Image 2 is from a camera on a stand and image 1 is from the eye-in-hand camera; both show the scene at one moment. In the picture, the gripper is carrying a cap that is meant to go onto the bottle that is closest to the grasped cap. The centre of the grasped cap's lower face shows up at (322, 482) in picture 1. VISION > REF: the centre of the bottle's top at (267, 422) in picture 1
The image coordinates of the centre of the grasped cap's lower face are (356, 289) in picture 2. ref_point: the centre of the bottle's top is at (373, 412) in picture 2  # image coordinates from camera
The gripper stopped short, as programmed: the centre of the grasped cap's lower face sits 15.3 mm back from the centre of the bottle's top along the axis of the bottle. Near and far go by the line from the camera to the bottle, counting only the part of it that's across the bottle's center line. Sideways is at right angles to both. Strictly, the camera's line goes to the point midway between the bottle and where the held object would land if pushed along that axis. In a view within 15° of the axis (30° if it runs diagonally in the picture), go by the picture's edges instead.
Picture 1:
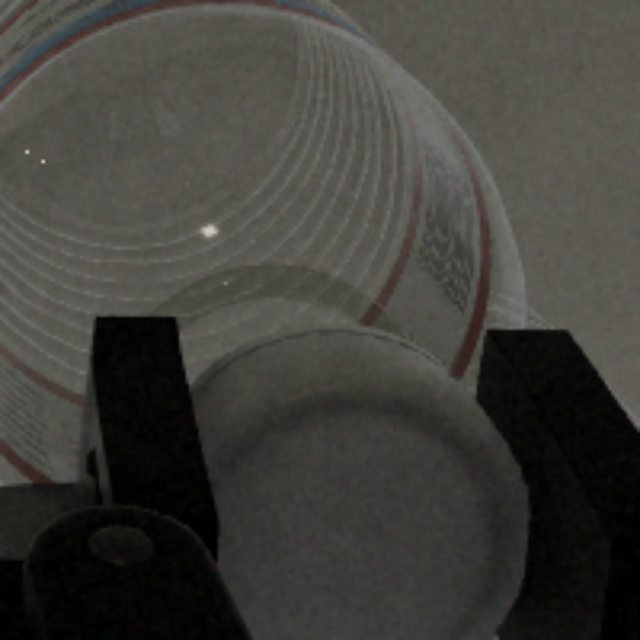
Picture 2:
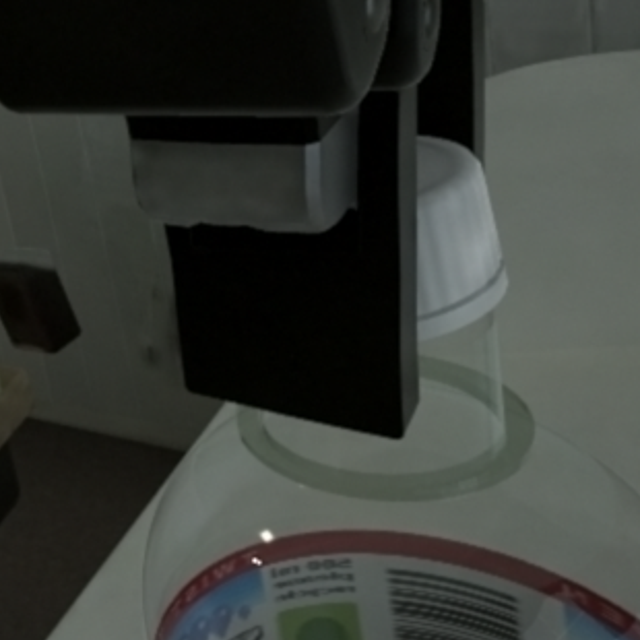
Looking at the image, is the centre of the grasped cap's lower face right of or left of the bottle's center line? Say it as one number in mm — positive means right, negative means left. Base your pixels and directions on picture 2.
-0.1
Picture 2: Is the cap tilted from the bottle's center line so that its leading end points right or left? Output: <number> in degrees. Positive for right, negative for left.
5
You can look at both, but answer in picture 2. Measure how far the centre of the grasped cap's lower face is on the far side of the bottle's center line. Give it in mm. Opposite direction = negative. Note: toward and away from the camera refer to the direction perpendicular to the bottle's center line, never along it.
2.4
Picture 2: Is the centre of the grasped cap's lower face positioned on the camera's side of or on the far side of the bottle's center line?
Far side
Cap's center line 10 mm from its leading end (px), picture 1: (344, 524)
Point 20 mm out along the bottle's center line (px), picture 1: (303, 514)
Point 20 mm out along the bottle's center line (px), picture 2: (354, 262)
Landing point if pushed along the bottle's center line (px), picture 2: (370, 400)
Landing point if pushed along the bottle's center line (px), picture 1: (292, 414)
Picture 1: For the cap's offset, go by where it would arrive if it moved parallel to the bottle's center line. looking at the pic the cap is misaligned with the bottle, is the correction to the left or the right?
to the left
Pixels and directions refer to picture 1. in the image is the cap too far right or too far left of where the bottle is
too far right
